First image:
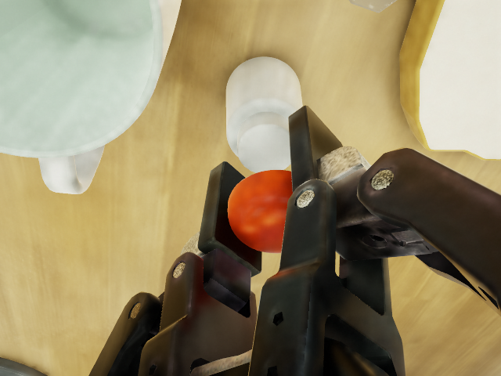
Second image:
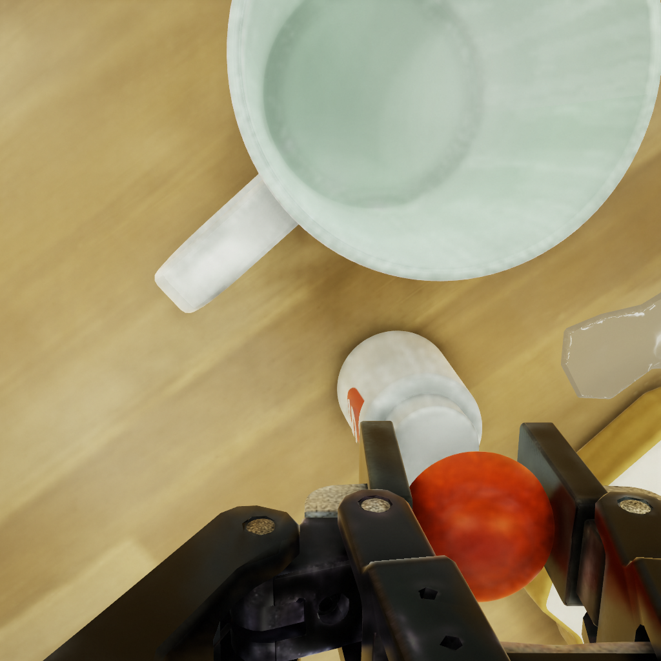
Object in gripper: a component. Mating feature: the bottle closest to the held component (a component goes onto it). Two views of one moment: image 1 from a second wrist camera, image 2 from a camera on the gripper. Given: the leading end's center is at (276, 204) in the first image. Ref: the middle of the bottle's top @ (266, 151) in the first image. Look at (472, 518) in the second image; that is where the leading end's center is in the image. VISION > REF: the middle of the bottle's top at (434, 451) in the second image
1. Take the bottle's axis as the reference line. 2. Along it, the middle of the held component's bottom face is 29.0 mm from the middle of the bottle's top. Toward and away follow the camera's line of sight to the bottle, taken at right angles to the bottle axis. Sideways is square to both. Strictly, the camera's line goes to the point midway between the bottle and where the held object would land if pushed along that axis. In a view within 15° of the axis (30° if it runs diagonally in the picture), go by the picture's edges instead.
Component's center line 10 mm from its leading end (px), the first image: (276, 229)
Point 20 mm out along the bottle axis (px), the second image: (457, 488)
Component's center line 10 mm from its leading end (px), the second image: (483, 546)
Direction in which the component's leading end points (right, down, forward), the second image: [-0.02, -0.28, 0.96]
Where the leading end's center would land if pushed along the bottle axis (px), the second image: (436, 459)
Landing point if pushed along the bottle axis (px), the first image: (271, 153)
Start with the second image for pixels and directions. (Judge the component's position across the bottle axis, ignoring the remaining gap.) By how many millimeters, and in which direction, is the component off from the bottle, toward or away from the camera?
2 mm away from the camera
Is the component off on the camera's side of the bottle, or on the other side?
the other side
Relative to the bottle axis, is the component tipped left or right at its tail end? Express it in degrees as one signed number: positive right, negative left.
-6
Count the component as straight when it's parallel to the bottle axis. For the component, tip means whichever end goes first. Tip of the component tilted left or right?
Right
